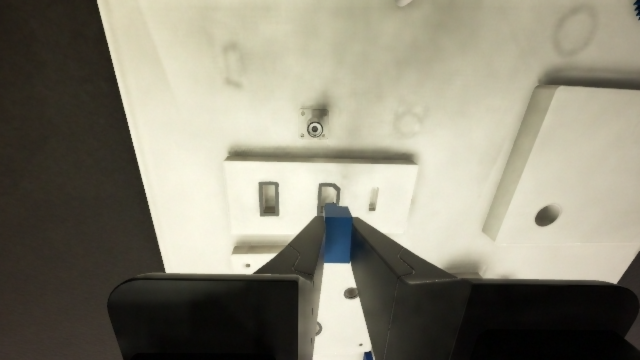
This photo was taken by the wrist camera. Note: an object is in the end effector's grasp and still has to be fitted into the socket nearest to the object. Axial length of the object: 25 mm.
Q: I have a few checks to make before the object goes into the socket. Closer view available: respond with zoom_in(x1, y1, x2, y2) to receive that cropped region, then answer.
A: zoom_in(250, 140, 370, 260)
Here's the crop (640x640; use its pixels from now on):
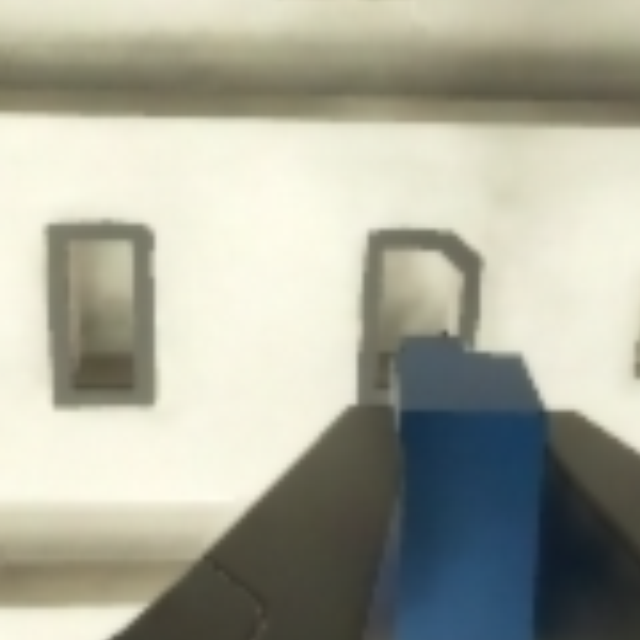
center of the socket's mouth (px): [419, 320]
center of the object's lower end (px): [443, 420]
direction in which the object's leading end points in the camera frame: [-0.02, -0.21, 0.98]
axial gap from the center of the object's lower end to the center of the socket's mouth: 26 mm
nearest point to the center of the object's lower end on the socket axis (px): [450, 440]
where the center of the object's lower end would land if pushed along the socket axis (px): [413, 303]
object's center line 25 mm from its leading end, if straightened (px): [485, 587]
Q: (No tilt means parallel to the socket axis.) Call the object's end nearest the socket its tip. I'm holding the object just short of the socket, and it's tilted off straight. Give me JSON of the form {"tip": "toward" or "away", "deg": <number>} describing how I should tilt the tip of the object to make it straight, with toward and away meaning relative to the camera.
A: {"tip": "toward", "deg": 12}
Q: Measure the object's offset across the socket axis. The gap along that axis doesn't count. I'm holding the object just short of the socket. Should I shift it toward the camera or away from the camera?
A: I should shift it away from the camera.
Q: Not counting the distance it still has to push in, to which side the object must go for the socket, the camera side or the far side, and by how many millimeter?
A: To the far side, 2 mm.
